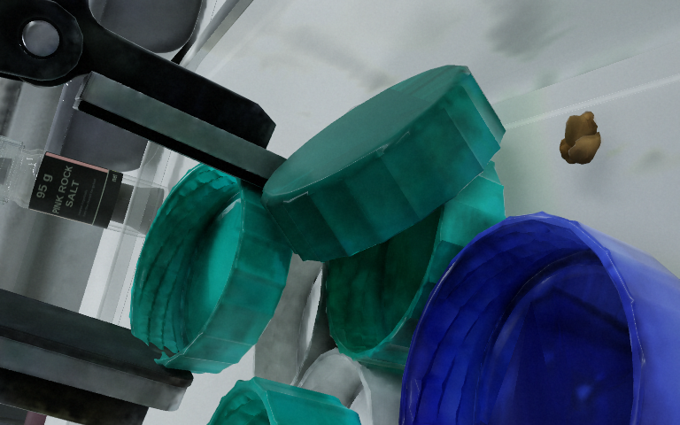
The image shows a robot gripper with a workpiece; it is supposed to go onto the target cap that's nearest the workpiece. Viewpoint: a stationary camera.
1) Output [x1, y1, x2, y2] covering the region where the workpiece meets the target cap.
[100, 35, 490, 425]
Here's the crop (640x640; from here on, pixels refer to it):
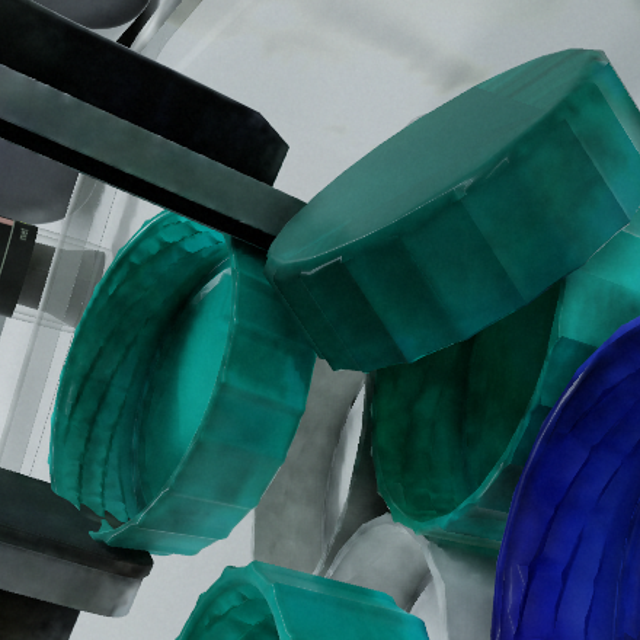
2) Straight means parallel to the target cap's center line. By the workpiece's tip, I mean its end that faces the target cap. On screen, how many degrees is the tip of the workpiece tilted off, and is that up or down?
3°, down
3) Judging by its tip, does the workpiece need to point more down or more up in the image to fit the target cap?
up
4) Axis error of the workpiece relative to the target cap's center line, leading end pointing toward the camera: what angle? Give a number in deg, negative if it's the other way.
-16
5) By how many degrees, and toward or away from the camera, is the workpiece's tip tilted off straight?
16 degrees, away from the camera.
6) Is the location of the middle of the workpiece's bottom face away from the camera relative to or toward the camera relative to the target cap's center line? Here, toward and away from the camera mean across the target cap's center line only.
toward
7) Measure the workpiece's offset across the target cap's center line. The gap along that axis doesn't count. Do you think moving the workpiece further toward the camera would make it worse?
Yes
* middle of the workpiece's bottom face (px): x=221, y=393
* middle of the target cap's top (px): x=303, y=455
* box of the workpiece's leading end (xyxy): [134, 240, 324, 558]
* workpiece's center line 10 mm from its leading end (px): x=149, y=369
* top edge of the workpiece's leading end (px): x=270, y=238
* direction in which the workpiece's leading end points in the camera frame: [0.74, 0.33, 0.58]
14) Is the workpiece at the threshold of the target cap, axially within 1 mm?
no
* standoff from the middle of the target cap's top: 15 mm
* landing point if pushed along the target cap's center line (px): x=333, y=421
